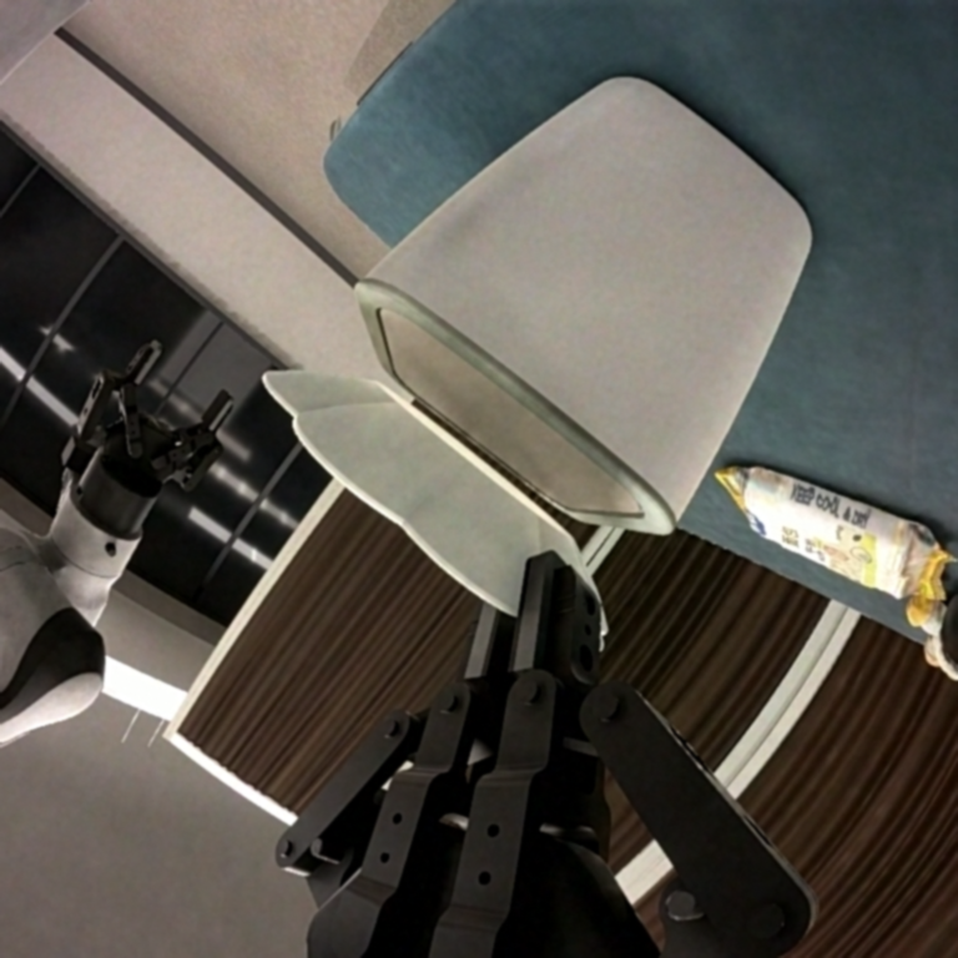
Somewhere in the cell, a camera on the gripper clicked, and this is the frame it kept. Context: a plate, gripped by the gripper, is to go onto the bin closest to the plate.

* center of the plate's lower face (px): (474, 458)
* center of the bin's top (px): (494, 430)
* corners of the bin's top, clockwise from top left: (339, 258), (701, 542), (572, 521), (381, 373)
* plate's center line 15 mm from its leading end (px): (451, 487)
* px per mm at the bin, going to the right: 2.4
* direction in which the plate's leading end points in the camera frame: [0.63, -0.78, -0.06]
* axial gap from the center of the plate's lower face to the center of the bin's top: 15.0 mm
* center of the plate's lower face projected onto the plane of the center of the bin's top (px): (497, 429)

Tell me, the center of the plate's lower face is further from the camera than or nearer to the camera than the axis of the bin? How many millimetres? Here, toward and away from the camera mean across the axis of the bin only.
Hard to tell from this view: probably between 13.0 mm nearer and 1.0 mm nearer. A closer look or another angle would help.

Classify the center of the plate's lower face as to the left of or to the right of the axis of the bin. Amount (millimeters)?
0.6 mm right

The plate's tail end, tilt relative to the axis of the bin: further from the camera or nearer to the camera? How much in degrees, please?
9° further

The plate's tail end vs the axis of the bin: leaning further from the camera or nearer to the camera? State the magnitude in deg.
9° further

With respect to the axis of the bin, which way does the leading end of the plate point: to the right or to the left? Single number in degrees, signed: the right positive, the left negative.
1

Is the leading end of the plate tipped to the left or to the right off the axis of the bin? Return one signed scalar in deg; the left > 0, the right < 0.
-1
